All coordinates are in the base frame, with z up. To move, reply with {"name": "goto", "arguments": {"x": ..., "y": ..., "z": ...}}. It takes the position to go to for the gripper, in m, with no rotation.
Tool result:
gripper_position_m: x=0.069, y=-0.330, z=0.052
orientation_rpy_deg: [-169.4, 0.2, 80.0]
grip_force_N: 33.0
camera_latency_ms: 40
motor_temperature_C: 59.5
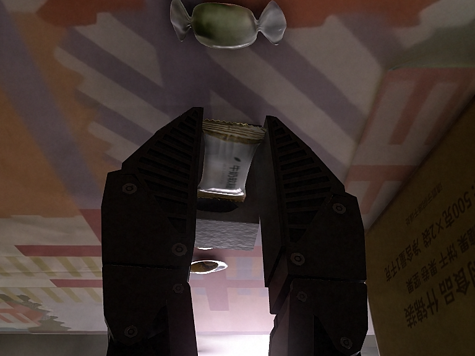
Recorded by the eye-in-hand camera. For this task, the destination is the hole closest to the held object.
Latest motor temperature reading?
59.5 C

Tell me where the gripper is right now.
x=0.069, y=-0.330, z=0.052

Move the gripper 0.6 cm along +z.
{"name": "goto", "arguments": {"x": 0.069, "y": -0.330, "z": 0.058}}
